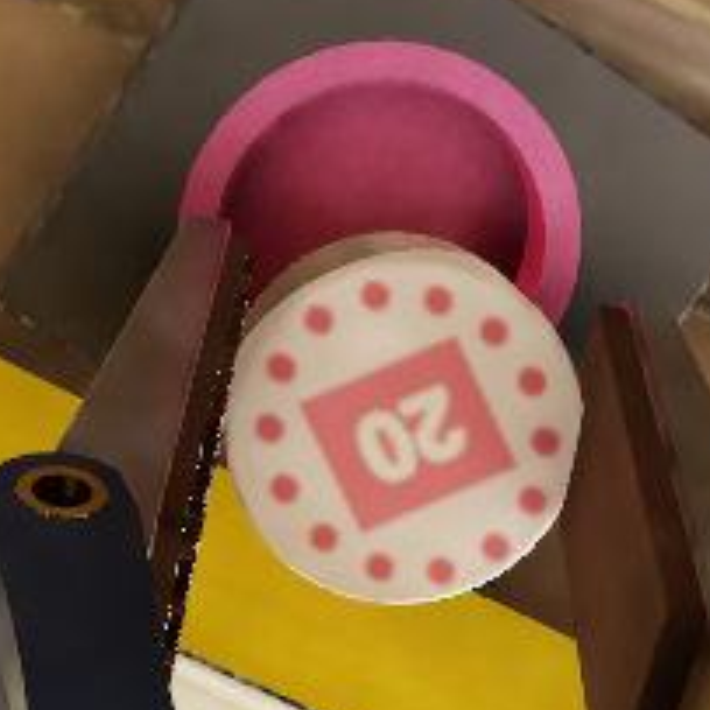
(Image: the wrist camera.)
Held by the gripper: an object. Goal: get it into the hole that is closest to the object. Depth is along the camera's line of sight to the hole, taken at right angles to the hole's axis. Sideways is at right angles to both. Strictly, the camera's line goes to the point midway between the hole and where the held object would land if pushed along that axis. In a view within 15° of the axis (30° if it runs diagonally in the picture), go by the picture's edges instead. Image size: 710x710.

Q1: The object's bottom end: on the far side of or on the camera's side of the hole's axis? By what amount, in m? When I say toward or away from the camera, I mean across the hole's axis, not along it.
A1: 0.0127 m to the far side
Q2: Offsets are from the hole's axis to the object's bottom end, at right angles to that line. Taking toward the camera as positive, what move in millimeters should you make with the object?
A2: 12.7 mm
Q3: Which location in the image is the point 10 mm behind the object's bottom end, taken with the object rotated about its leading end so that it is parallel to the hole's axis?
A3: (401, 425)
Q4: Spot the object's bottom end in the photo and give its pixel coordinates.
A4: (388, 394)
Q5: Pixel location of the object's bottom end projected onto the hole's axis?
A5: (392, 264)
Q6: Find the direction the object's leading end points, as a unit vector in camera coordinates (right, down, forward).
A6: [-0.11, -0.16, 0.98]
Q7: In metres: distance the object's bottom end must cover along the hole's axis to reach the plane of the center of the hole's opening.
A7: 0.0091 m
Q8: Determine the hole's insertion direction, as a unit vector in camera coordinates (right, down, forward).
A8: [-0.12, -0.22, 0.97]
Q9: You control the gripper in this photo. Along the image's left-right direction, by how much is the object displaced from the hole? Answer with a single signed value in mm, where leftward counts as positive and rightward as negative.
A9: +6.1 mm
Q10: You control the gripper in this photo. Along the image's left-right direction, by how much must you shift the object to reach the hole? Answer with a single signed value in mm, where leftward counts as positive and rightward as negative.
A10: -6.1 mm
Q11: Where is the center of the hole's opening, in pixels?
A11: (381, 244)
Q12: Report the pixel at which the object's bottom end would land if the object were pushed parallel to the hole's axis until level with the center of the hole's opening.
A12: (378, 368)
